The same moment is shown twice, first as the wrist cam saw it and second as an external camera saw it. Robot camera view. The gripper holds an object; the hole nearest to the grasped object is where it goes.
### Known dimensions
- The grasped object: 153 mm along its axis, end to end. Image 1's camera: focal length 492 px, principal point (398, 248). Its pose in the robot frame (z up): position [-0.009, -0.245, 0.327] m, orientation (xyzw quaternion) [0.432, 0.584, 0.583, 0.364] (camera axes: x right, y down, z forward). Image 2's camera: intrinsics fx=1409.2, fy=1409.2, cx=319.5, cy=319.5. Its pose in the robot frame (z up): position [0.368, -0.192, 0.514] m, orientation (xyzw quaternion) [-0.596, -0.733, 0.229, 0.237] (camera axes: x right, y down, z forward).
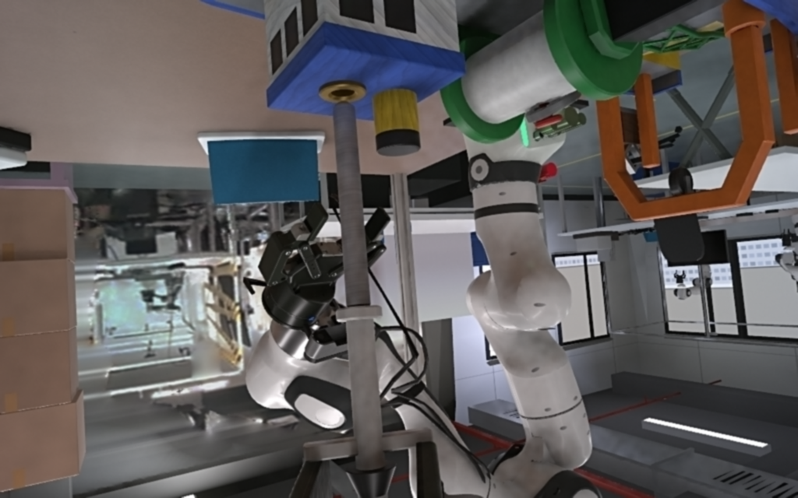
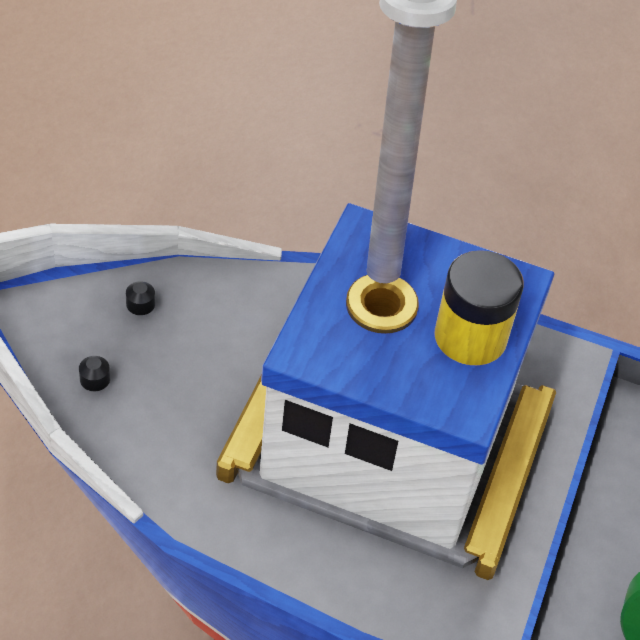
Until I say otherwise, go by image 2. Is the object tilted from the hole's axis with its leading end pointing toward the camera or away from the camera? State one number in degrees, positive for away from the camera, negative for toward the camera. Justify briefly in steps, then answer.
If it were straight, the object would be seen about 41° from end-on
It's seen about 48° from end-on
Its tail end leans 48 - 41 = 7° away from the camera, so its leading end points toward the camera
So: -7
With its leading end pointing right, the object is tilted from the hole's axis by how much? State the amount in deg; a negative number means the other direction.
+2
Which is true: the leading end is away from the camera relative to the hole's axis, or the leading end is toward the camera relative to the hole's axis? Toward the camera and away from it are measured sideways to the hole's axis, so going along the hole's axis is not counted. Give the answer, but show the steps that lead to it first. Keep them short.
Image 2: leading end at (382, 277), hole at (382, 299)
Image 1: leading end at (343, 104), hole at (343, 94)
Let g be the gap along the axis, d the offset away from image 2's camera, and s the offset to the right in image 2
s ≈ -0.9 mm
In image 2 it looks 5.1 mm out along the axis: 0.64 g + 0.77 d = 5.1
In image 1 it looks 3.1 mm out along the axis: 0.93 g - 0.35 d + 0.09 s = 3.1
Solving: g = 4.5 mm, d = 2.9 mm
So: away
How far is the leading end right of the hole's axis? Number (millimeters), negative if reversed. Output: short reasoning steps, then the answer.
Leading end at (382, 277), hole at (382, 299)
Gap along the axis ≈ 4.5 mm
Pushed straight in, it lands at (380, 289)
Its miss has a component of 3.9 px left
Scale that way ≈ 4.28 px/mm
Offset = 3.9 / 4.28 = 0.9 mm
So: -0.9
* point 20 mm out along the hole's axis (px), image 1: (347, 149)
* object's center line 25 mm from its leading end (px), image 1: (348, 171)
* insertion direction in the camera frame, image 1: [-0.08, -1.00, 0.06]
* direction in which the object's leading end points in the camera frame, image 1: [-0.09, -0.98, 0.18]
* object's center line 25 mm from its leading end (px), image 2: (393, 193)
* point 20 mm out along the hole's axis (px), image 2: (392, 242)
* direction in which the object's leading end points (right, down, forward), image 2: [-0.06, 0.71, 0.70]
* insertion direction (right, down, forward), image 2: [-0.08, 0.62, 0.78]
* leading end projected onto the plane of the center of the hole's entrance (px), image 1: (342, 91)
